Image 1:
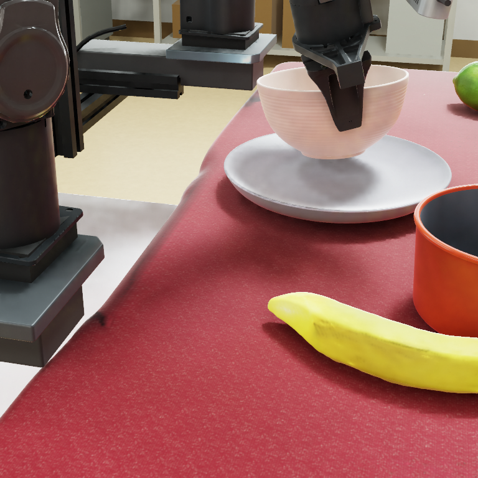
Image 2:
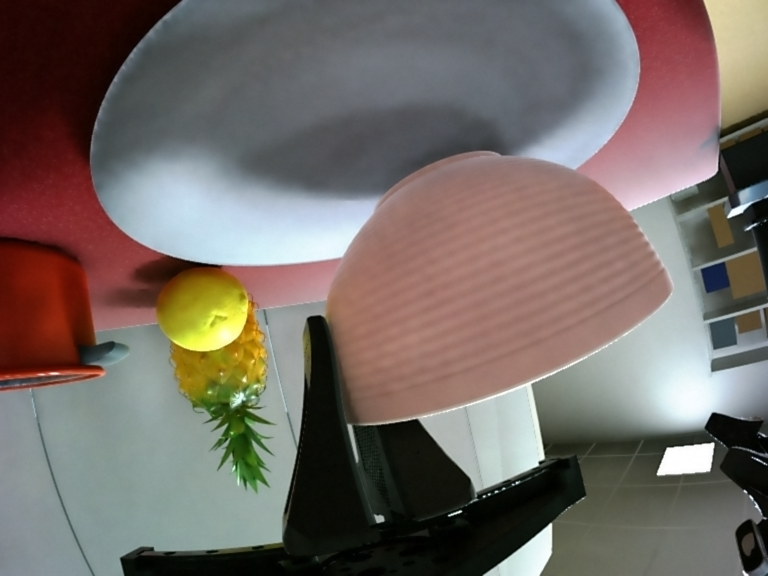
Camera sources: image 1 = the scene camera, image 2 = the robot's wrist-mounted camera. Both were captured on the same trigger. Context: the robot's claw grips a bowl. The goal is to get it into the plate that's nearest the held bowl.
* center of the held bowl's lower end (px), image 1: (333,151)
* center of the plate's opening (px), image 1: (336,164)
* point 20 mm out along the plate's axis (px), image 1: (337,145)
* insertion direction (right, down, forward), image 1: [-0.01, 0.90, 0.44]
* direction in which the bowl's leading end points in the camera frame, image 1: [0.08, 0.94, 0.34]
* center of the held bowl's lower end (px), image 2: (440,190)
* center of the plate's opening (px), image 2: (384,184)
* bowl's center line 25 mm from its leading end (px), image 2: (463,240)
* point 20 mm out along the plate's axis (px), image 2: (396,228)
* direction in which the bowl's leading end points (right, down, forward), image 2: [-0.36, -0.92, 0.17]
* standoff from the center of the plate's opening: 0.4 cm
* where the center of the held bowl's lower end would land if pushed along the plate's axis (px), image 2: (437,182)
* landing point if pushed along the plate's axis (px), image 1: (333,155)
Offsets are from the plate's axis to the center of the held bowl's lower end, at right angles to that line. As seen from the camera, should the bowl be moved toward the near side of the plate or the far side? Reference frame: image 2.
near
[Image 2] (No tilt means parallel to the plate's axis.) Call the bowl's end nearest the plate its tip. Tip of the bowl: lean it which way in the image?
Right
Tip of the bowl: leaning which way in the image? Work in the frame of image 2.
Left
